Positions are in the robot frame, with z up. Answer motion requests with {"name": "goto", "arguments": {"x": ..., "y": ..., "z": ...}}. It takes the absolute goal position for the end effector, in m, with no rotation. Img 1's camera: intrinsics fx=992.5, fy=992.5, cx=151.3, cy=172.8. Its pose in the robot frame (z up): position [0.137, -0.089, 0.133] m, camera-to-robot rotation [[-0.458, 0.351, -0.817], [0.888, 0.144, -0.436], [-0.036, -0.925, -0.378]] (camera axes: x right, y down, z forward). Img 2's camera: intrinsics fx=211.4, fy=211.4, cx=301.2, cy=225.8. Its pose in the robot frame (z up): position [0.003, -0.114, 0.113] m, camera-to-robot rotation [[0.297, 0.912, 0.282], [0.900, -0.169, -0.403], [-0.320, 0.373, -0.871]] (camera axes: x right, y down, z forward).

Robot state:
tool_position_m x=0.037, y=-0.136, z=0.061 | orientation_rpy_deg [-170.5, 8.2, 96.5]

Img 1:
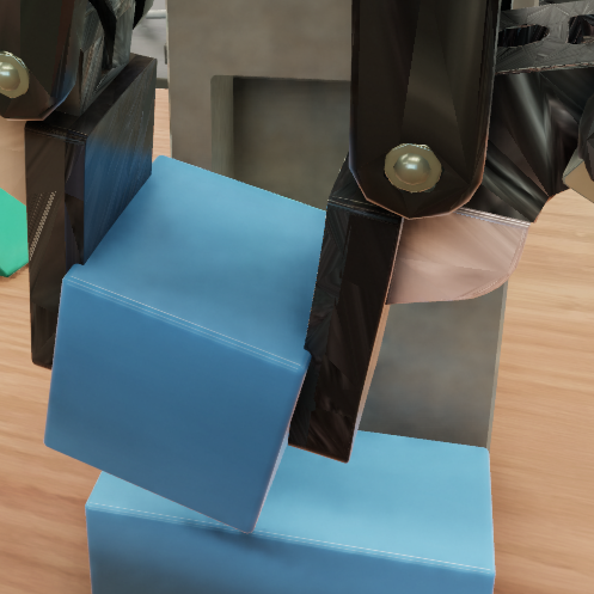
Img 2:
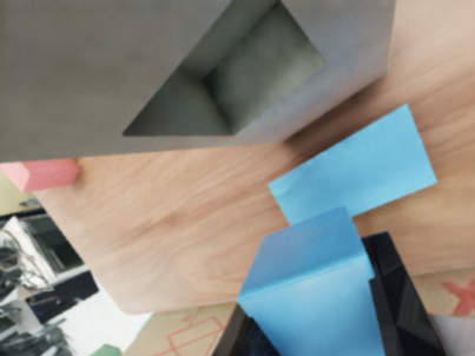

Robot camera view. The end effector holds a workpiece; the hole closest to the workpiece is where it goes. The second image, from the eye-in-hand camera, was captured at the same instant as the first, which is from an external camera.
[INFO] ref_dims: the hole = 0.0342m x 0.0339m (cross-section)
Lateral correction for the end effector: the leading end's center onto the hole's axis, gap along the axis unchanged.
{"name": "goto", "arguments": {"x": 0.036, "y": -0.131, "z": 0.061}}
